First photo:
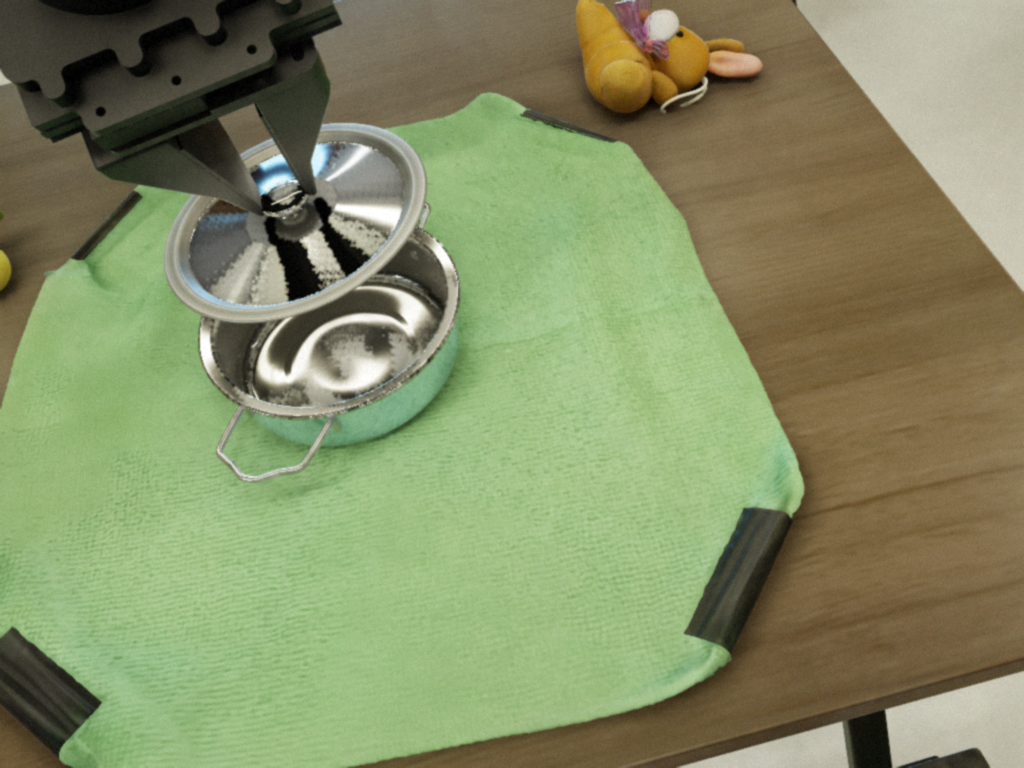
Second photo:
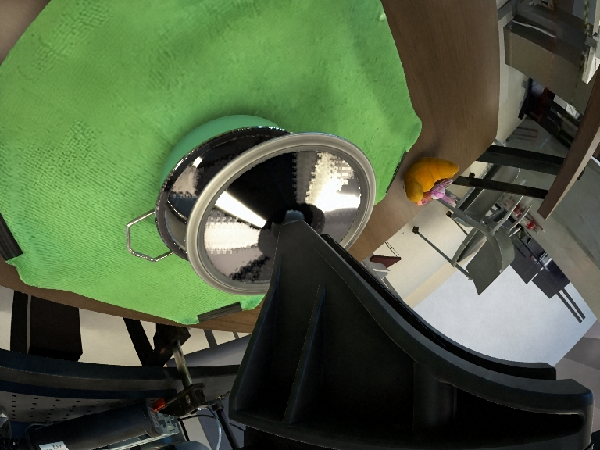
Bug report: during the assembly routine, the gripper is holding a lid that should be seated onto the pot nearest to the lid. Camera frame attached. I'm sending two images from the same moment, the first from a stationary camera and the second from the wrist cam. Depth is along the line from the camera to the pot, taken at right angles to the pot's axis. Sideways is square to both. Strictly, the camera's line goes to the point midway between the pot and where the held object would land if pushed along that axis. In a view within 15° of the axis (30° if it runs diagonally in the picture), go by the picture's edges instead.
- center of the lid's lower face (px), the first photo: (296, 219)
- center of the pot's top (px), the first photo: (328, 306)
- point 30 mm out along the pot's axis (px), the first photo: (302, 249)
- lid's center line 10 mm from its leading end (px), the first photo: (284, 198)
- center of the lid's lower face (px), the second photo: (288, 226)
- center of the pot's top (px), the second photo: (245, 208)
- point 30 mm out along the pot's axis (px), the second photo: (265, 248)
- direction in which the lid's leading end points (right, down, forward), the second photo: [-0.43, -0.64, 0.64]
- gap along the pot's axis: 30.1 mm
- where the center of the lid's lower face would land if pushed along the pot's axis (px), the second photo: (264, 188)
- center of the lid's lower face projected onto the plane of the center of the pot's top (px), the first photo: (321, 277)
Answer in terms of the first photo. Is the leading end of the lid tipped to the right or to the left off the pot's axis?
right
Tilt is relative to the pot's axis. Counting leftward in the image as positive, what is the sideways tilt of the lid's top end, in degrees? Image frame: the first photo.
5°
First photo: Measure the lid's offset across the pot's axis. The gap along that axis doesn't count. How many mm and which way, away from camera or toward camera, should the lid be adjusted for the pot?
15.9 mm toward the camera.
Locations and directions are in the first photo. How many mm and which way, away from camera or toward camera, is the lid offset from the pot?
15.9 mm away from the camera.
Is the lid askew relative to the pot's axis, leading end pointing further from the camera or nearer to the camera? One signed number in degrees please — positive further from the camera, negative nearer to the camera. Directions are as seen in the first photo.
-2
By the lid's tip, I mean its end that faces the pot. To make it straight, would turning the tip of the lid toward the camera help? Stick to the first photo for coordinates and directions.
No
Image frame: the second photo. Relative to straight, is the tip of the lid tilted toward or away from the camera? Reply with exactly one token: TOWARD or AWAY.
AWAY
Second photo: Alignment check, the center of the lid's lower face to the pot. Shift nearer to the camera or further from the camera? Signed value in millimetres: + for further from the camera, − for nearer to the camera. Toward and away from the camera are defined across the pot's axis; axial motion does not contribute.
6.1
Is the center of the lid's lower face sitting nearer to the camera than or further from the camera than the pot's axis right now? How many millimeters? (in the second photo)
6.1 mm nearer
